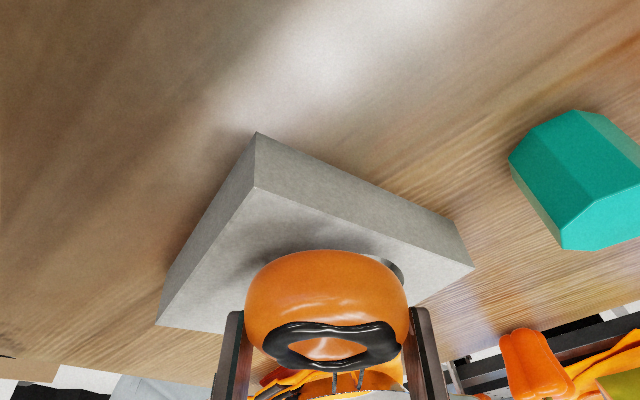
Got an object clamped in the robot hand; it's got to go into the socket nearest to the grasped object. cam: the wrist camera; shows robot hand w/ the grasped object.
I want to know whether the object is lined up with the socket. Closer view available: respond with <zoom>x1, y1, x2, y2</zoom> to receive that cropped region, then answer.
<zoom>140, 60, 480, 400</zoom>
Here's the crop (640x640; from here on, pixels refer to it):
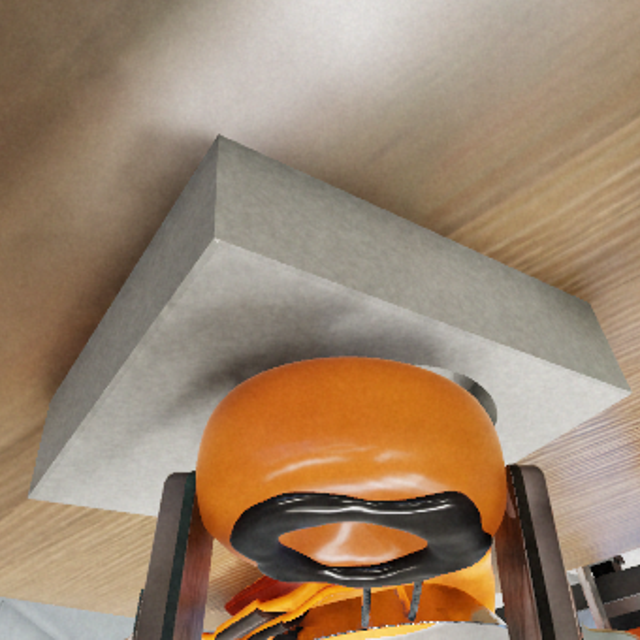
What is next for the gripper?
Tilt the object's tail end 6° right, pivoting on its leading end. Shift the object 5 mm right and 25 mm away from the camera. Then push it straight in.
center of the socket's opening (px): (375, 433)
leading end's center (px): (350, 422)
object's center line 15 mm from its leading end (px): (351, 492)
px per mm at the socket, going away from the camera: 1.9
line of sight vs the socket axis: 63°
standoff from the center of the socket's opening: 9 mm
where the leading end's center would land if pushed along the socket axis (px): (345, 384)
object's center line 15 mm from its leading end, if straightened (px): (359, 491)
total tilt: 6°
